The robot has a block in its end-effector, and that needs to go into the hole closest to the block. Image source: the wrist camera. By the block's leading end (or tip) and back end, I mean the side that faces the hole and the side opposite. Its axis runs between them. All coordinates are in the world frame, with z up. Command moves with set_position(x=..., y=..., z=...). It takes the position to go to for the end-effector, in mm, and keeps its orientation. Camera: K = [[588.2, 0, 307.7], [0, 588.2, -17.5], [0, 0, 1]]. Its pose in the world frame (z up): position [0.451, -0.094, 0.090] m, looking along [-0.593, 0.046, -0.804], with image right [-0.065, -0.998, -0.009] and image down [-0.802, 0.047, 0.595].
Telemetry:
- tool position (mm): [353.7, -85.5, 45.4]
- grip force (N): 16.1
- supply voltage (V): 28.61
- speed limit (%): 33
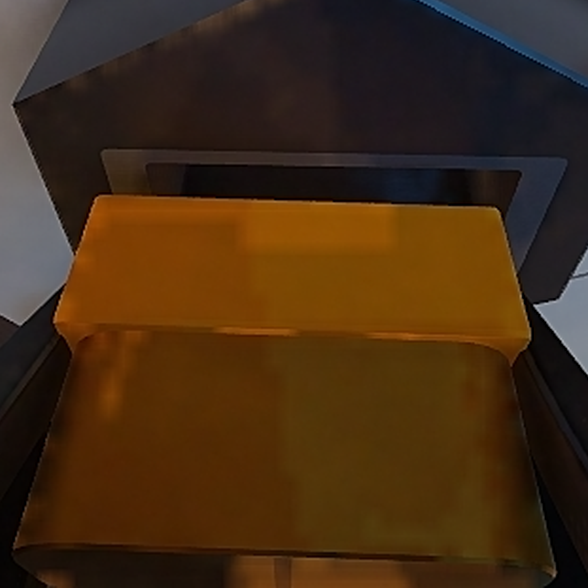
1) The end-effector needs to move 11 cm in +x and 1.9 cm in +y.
set_position(x=463.7, y=-66.5, z=45.4)

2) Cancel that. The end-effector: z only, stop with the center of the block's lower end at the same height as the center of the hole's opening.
set_position(x=353.7, y=-85.5, z=37.6)

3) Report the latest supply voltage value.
28.61 V
